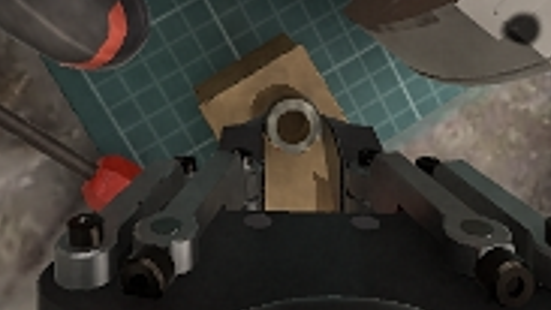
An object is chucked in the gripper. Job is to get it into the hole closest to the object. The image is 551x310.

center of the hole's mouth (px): (280, 114)
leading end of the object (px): (291, 119)
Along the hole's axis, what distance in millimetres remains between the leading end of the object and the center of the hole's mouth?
Unclear from nearly end-on: probably 0 to 26 mm. A side view would settle it.
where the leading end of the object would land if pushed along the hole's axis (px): (289, 118)
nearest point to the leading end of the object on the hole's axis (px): (281, 115)
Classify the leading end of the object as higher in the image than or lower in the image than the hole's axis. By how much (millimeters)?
1.2 mm lower
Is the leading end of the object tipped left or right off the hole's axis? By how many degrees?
3 degrees right
